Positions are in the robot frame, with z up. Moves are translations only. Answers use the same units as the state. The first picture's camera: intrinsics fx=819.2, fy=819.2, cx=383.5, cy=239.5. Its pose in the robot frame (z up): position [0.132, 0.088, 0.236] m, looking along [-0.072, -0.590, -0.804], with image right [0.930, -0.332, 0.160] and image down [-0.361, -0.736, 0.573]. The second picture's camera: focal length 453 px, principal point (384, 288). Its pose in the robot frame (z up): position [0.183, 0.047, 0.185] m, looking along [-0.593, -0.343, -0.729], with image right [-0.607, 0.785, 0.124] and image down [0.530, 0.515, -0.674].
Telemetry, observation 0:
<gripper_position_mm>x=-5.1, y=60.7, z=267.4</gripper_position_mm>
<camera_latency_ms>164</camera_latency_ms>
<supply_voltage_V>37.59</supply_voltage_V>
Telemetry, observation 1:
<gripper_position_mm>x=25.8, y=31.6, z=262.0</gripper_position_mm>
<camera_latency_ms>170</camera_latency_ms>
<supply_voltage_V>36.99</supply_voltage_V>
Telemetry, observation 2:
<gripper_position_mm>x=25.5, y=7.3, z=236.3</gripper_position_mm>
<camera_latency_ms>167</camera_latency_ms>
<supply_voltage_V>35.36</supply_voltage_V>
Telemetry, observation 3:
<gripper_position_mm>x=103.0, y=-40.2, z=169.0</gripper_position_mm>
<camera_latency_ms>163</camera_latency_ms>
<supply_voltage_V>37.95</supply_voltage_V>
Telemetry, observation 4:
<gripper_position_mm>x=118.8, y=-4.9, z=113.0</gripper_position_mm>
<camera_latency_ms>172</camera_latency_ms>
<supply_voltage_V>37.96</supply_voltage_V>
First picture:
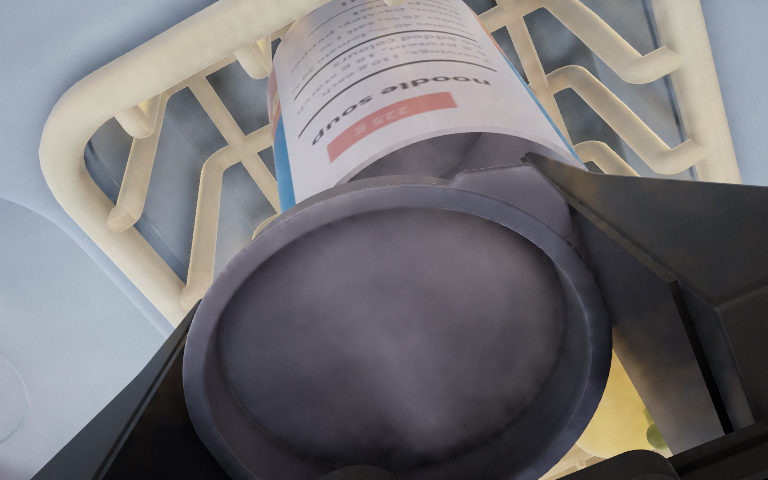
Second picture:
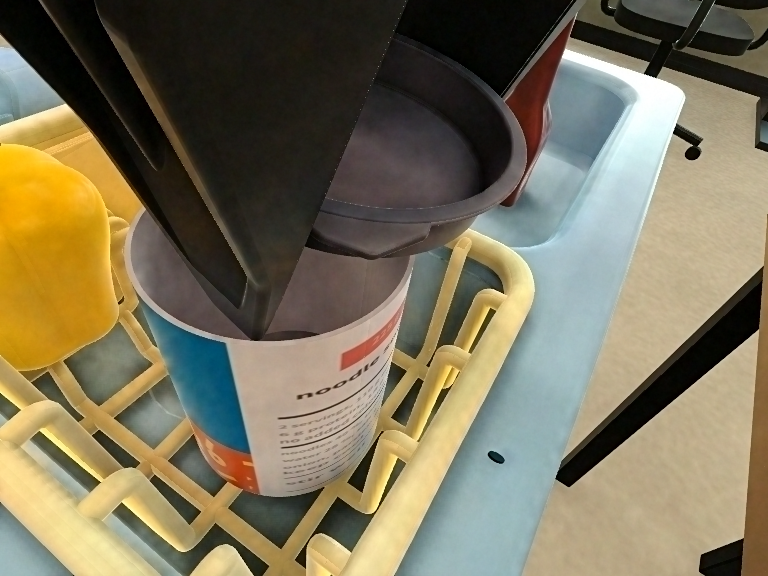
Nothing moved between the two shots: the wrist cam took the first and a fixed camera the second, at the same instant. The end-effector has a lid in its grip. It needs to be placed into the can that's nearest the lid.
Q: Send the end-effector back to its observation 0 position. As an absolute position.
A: x=-5.1, y=60.7, z=267.4
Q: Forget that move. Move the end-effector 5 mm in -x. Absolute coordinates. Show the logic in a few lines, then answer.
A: Now at x=118.8, y=-4.9, z=113.0
Move by x=-5.0, y=0.0, z=0.0
x: 118.8 - 5.0 = 113.8
y: -4.9 + 0.0 = -4.9
z: 113.0 + 0.0 = 113.0
Final answer: x=113.8, y=-4.9, z=113.0
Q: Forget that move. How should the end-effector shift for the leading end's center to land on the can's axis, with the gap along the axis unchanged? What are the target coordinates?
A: x=131.9, y=-12.6, z=113.0
